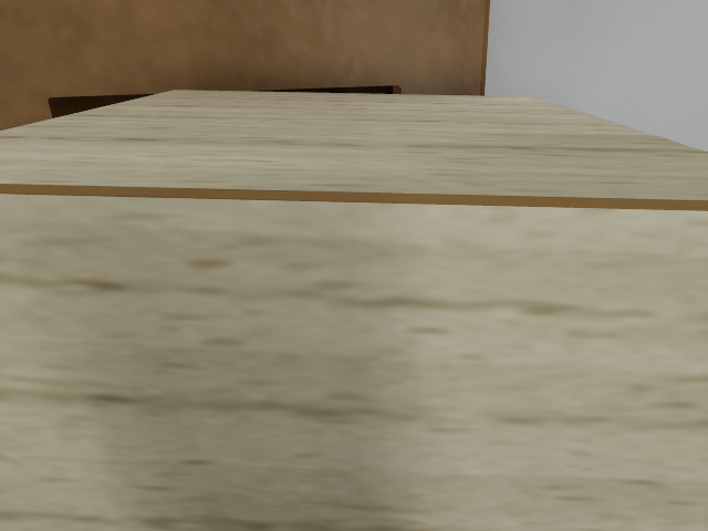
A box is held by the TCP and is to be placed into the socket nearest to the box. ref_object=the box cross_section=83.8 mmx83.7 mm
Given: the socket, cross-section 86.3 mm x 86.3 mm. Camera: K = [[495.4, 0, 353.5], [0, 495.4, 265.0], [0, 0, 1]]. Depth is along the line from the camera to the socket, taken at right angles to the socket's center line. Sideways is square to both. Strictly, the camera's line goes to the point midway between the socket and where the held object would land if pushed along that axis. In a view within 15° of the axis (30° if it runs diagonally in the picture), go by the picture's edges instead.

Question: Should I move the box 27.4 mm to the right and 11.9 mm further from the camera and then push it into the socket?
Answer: Not yet. That move goes the wrong way. Tilt the box's back end 2° nearer to the camera, pivoting on its leading end. Turn it 3° anticlockwise, as seen from its back end. Move the box 27.4 mm to the left and 11.9 mm further from the camera. Then push it straight in.
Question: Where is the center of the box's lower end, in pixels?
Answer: [351, 260]
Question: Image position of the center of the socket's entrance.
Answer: [242, 258]
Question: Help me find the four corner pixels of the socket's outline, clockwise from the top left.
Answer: [47, 97], [401, 85], [400, 388], [120, 392]
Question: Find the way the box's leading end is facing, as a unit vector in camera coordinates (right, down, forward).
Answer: [0.03, -0.41, 0.91]
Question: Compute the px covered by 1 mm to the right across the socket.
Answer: 3.7
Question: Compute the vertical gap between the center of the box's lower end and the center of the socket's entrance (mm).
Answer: 3.7 mm
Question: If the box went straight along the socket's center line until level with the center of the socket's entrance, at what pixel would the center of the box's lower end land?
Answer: [351, 255]
